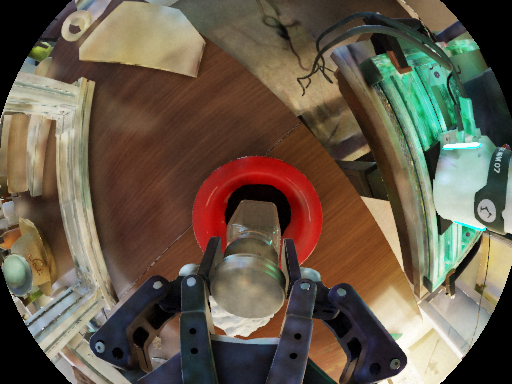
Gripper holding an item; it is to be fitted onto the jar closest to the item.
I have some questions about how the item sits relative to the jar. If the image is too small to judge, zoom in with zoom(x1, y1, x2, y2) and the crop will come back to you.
zoom(180, 200, 320, 340)
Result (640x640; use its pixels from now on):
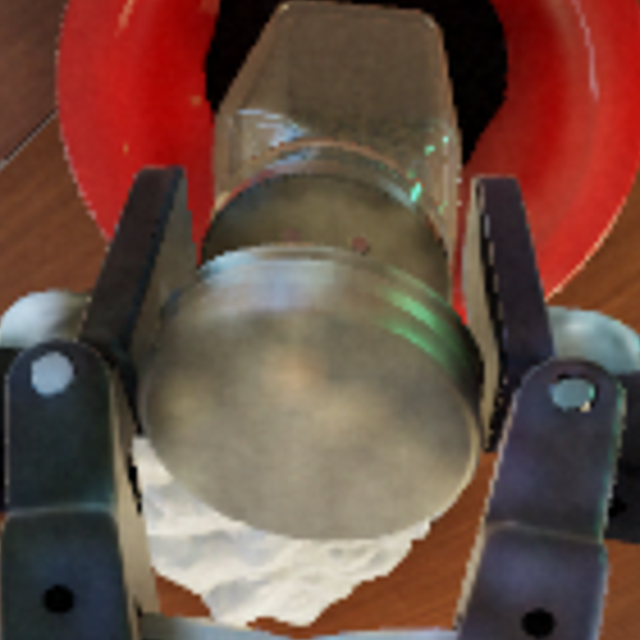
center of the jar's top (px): [324, 294]
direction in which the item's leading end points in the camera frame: [0.04, -0.26, 0.97]
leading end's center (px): [318, 380]
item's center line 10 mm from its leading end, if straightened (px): [313, 426]
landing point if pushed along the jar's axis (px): [327, 296]
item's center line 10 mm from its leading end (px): [313, 432]
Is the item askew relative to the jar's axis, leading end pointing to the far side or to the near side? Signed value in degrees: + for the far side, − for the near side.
-6.1
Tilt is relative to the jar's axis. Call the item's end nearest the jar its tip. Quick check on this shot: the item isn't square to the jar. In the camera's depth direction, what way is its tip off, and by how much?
Toward the camera, 6.1°
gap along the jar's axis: 22.7 mm
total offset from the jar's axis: 0.6 mm
